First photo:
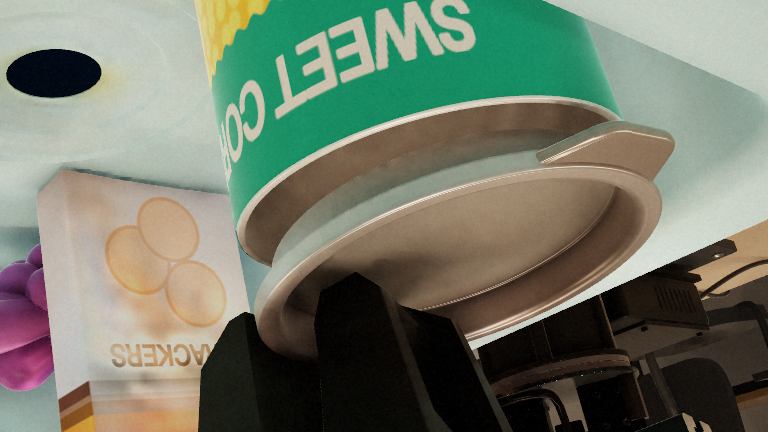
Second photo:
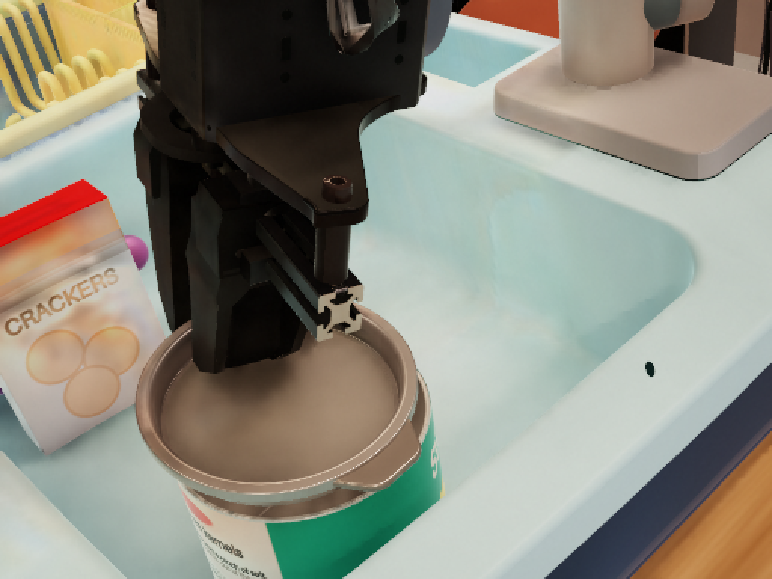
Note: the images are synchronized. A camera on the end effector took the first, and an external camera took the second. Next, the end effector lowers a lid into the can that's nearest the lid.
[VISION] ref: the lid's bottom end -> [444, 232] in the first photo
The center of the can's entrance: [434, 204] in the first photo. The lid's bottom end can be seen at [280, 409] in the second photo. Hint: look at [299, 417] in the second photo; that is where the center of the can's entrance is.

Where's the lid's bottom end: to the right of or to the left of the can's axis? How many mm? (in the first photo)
0 mm

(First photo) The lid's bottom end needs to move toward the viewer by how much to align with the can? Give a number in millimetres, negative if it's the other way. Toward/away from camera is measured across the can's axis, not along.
4

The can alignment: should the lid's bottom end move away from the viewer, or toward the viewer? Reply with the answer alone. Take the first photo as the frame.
toward

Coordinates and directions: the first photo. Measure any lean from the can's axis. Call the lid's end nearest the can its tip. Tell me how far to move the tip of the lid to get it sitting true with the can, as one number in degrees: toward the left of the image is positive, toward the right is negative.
-3°

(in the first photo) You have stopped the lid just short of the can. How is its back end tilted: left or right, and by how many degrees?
Right, 3°

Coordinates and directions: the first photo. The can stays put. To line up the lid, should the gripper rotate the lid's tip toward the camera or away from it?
Rotate the tip 5° toward the camera.

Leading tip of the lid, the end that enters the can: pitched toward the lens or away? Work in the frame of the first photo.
Away
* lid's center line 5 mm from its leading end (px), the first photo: [454, 260]
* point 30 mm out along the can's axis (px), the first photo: [488, 398]
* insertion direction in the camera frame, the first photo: [-0.23, -0.91, 0.36]
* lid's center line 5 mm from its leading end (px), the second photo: [278, 393]
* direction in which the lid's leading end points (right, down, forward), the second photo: [0.05, 0.76, 0.64]
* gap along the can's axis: 4 mm
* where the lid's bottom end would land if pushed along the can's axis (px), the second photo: [283, 421]
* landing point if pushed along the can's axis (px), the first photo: [438, 211]
